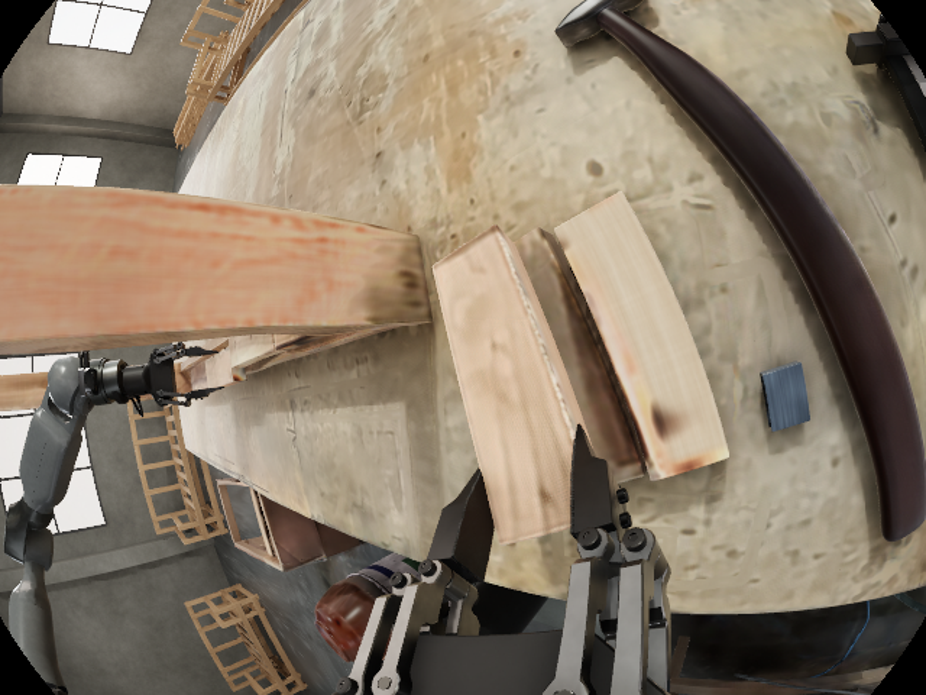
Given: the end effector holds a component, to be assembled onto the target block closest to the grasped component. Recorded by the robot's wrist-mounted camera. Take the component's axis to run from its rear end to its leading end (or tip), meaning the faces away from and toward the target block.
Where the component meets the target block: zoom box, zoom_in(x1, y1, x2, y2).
zoom_in(330, 165, 860, 695)
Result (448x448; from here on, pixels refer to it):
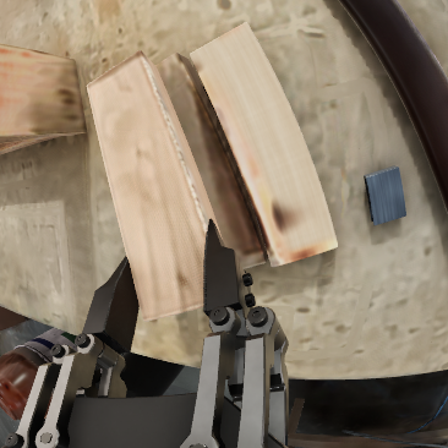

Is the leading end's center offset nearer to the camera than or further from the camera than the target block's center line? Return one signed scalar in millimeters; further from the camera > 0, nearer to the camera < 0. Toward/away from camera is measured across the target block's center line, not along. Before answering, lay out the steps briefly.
Leading end at [161, 178], target block at [192, 168]
Gap along the axis ≈ 34.7 mm
Pushed straight on, it lands at [183, 172]
Its miss has a component of 9.6 px further from the camera
Scale that way ≈ 1.33 px/mm
Offset = 9.6 / 1.33 = 7.2 mm
Answer: +7.2

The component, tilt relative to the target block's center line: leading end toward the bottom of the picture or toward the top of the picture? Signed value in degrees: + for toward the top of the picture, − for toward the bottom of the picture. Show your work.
Leading end at [161, 178]
20 mm back along its center line: [145, 169]
If it were straight, that would be at [144, 182]
The difference has a component of 12.3 px toward the top of the picture
At about 1.83 px/mm, that's 12.3 / 1.83 = 6.7 mm
Its rear end leans asin(6.7 / 20) = 20° that way, so its leading end points toward the bottom of the picture
Answer: -20

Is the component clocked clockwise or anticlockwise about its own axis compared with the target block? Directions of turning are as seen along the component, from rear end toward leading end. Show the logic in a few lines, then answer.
Across its leading end, its midline runs from [129, 193] to [195, 161]
Matched to the target block, that would run from [128, 191] to [196, 163]
So it's rolled about 4° anticlockwise
Answer: Anticlockwise

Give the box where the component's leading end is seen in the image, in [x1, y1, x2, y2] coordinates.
[104, 66, 240, 316]

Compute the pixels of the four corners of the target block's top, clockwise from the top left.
[122, 86], [176, 50], [267, 263], [200, 281]

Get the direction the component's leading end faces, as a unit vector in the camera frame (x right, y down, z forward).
[0.56, 0.30, 0.77]

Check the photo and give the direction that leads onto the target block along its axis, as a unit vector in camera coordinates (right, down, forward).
[0.58, -0.05, 0.81]

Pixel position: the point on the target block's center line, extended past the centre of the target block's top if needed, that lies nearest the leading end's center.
[171, 173]
